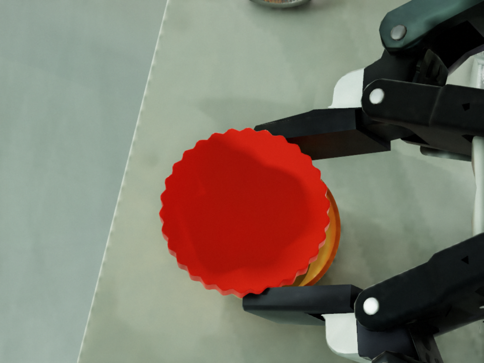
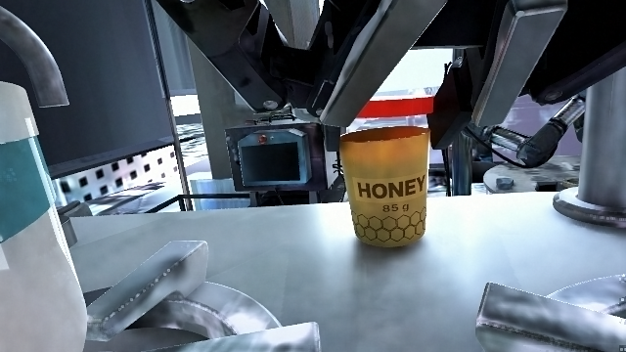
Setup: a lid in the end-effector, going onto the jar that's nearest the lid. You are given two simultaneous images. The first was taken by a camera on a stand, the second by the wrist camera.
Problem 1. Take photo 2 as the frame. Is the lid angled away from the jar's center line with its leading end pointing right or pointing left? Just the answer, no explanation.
left
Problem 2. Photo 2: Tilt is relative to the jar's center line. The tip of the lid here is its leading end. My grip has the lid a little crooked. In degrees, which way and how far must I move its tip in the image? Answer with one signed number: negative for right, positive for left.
-3°
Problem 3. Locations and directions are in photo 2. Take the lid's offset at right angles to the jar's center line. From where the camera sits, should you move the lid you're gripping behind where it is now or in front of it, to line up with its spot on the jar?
In front
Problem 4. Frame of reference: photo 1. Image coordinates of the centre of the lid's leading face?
[244, 215]
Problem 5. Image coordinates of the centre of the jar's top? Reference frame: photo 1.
[266, 226]
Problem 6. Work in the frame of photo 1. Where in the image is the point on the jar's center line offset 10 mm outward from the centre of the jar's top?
[267, 220]
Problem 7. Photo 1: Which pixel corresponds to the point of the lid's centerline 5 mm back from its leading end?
[244, 210]
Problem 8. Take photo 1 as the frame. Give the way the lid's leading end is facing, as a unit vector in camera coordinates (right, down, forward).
[0.00, 0.28, 0.96]
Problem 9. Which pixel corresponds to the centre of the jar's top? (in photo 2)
[382, 132]
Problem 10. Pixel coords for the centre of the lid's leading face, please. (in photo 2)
[381, 113]
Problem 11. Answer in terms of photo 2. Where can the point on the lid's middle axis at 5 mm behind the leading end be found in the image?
[381, 103]
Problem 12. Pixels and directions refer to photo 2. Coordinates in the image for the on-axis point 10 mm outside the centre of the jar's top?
[381, 112]
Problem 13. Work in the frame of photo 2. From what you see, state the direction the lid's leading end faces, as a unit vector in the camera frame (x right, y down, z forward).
[0.05, 0.97, 0.25]
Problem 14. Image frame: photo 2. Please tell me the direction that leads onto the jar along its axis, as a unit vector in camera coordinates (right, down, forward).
[0.11, 0.96, 0.25]
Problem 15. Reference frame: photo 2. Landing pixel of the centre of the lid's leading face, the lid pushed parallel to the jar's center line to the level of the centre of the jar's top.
[382, 130]
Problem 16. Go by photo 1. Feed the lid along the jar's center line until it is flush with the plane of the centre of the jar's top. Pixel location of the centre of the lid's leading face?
[244, 220]
